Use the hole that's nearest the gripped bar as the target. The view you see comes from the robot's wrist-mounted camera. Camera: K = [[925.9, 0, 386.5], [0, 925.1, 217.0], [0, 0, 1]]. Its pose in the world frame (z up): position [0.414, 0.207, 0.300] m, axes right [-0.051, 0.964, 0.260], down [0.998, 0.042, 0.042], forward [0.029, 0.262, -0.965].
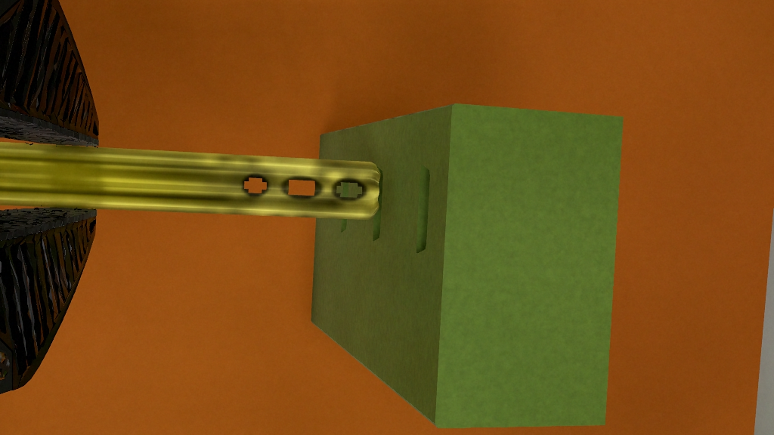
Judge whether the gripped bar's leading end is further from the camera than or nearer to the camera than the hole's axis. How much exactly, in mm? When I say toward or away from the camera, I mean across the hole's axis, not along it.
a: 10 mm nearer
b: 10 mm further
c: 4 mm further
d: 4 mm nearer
a

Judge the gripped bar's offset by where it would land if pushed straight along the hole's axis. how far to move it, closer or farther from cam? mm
farther, 10 mm

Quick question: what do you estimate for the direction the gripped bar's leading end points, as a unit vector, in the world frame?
[0.00, 1.00, 0.04]

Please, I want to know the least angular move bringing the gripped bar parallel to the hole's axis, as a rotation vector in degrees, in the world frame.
[-2, 0, 0]

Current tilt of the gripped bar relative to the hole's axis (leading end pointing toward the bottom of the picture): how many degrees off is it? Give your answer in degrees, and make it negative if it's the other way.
0

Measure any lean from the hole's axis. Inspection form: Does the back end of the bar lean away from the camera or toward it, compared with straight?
The back end leans 2° away from the camera.

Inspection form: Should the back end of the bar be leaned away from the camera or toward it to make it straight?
The back end should be leaned 2° toward the camera.

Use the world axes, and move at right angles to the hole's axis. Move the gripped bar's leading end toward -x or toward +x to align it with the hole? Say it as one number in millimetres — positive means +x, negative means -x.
3

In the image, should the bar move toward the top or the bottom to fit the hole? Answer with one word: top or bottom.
bottom

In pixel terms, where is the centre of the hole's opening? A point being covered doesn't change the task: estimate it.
x=377, y=204

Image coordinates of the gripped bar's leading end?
x=378, y=191

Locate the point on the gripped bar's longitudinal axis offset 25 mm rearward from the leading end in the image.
x=271, y=186

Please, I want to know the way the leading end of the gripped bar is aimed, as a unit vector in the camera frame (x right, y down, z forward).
[0.97, 0.04, 0.22]

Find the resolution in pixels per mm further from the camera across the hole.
1.0

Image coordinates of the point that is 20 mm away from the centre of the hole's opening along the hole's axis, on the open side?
x=296, y=200

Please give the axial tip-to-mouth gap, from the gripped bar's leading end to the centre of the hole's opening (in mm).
3 mm

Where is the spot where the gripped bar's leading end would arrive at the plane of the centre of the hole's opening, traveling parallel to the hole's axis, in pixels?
x=389, y=191
